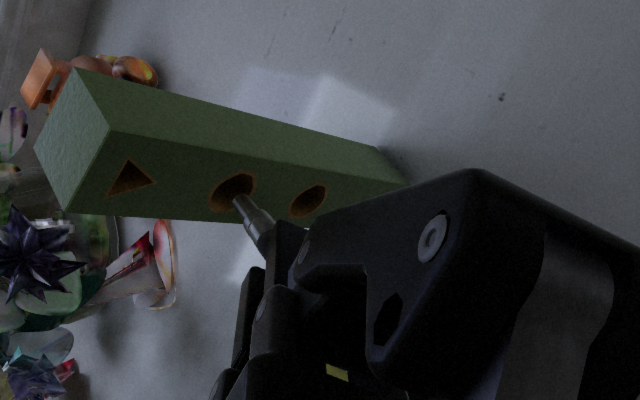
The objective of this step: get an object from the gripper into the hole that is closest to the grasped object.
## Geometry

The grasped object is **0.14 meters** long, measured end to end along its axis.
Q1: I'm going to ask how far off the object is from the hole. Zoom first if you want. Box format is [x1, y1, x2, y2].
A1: [190, 140, 310, 260]
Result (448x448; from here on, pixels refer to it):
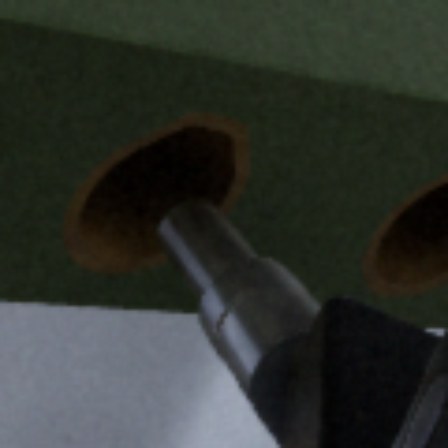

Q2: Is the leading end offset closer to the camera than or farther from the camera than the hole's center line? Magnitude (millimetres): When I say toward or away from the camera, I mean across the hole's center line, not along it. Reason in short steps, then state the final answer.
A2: Leading end at [188, 226], hole at [161, 194]
Gap along the axis ≈ 6.0 mm
Pushed straight in, it lands at [155, 180]
Its miss has a component of 14.2 px closer to the camera
Scale that way ≈ 6.67 px/mm
Offset = 14.2 / 6.67 = 2.1 mm
Final answer: 2.1 mm closer

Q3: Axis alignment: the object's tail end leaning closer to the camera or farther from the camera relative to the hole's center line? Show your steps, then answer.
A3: If it were straight, the object would be seen about 55° from end-on
It's seen about 43° from end-on
Its tail end leans 55 - 43 = 12° closer to the camera, so its leading end points farther from the camera
Final answer: closer
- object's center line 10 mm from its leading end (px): [238, 291]
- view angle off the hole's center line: 54 degrees
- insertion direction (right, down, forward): [-0.54, -0.67, 0.50]
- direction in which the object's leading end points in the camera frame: [-0.51, -0.54, 0.67]
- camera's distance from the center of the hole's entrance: 19.8 cm
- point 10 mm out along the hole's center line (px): [215, 271]
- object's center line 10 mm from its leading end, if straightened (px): [244, 306]
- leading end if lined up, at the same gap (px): [193, 240]
